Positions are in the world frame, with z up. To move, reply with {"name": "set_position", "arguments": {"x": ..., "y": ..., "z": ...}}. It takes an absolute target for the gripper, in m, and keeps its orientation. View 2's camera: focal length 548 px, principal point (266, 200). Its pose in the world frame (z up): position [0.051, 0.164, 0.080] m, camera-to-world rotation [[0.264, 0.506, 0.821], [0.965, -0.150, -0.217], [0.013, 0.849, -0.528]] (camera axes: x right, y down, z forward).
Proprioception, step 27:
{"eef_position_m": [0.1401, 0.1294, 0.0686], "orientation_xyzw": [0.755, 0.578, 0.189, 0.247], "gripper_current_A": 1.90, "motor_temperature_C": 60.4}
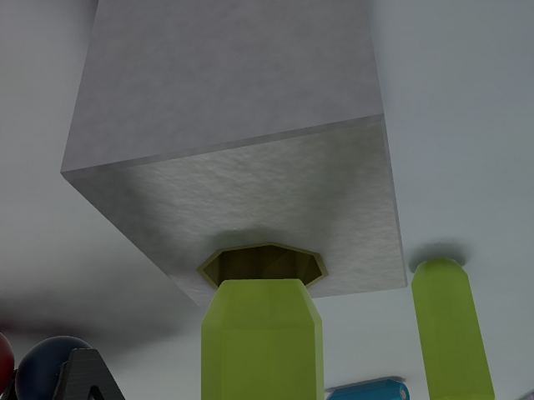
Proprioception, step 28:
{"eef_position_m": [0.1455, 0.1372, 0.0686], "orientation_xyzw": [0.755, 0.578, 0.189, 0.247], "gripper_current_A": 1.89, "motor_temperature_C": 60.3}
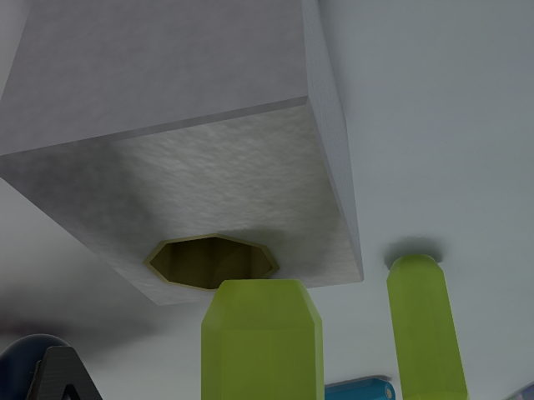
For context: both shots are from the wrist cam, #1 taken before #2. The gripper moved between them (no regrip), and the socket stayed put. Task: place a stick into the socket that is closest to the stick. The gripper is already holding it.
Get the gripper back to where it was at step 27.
{"name": "set_position", "arguments": {"x": 0.1401, "y": 0.1294, "z": 0.0686}}
